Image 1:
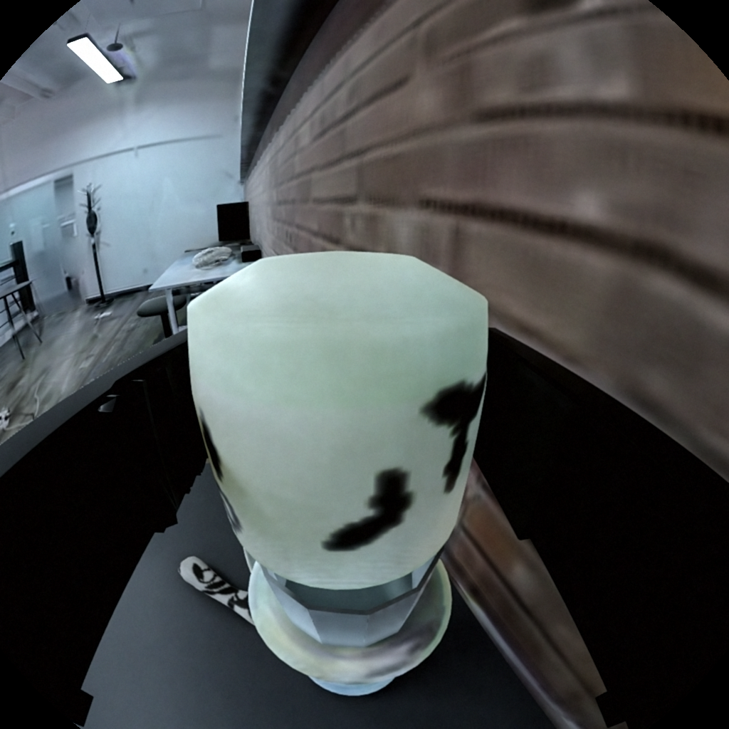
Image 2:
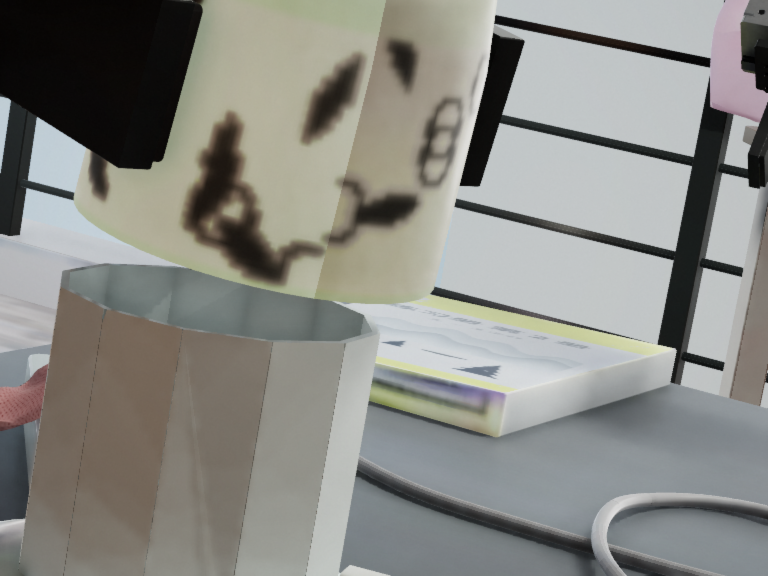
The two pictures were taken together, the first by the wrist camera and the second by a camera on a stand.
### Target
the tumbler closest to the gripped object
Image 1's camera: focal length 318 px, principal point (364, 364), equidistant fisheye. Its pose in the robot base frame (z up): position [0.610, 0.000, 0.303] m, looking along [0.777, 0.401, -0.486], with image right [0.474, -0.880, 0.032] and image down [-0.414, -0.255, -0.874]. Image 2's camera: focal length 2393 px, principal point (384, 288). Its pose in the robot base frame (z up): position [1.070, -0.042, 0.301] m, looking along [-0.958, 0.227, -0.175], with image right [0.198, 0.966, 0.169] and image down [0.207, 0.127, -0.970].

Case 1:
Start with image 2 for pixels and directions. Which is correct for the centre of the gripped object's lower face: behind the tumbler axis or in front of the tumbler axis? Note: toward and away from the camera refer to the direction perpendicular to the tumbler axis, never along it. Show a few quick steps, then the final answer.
Image 2: leading end at (255, 239), tumbler at (220, 301)
Image 1: leading end at (342, 486), tumbler at (347, 524)
Let g be the gap along the axis, d the offset away from image 2's camera, and s the offset to the right in image 2
s ≈ 4.4 mm
In image 2 it looks 11.8 mm out along the axis: 0.98 g + 0.19 d = 11.8
In image 1 it looks 11.0 mm out along the axis: 0.53 g - 0.64 d + 0.55 s = 11.0
Solving: g = 12.6 mm, d = -3.0 mm
Answer: in front

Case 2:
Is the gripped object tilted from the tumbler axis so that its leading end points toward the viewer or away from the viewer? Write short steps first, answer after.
Leading end at (255, 239)
30 mm back along its center line: (296, 76)
If it were straight, that would be at (282, 72)
The difference has a component of 1.1 px toward the viewer
At about 0.55 px/mm, that's 1.1 / 0.55 = 2.0 mm
Its top leans asin(2.0 / 30) = 4° that way, so its leading end points away from the viewer
Answer: away

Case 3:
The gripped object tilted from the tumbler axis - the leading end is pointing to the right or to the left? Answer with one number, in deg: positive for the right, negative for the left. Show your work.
Leading end at (255, 239)
30 mm back along its center line: (296, 76)
If it were straight, that would be at (282, 72)
The difference has a component of 14.1 px to the right
At about 5.76 px/mm, that's 14.1 / 5.76 = 2.4 mm
Its top leans asin(2.4 / 30) = 5° that way, so its leading end points to the left
Answer: -5

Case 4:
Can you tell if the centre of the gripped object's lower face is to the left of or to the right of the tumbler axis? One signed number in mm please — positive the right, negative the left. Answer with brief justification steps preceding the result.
Leading end at (255, 239), tumbler at (220, 301)
Gap along the axis ≈ 12.6 mm
Pushed straight on, it lands at (244, 308)
Its miss has a component of 24.6 px to the right
Scale that way ≈ 5.63 px/mm
Offset = 24.6 / 5.63 = 4.4 mm
Answer: 4.4
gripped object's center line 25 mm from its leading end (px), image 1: (339, 411)
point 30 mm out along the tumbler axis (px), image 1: (347, 456)
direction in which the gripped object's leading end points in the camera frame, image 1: [-0.01, 0.92, 0.39]
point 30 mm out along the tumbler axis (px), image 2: (246, 136)
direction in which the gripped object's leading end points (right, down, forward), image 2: [-0.25, 0.94, 0.24]
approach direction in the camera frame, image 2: [-0.17, 0.97, 0.17]
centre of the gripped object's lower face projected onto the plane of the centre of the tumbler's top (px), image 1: (343, 511)

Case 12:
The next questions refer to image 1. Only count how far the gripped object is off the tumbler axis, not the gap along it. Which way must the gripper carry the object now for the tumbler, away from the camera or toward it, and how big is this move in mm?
Toward the camera, 5.1 mm.

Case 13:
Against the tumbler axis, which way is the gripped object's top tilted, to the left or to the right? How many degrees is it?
1° left
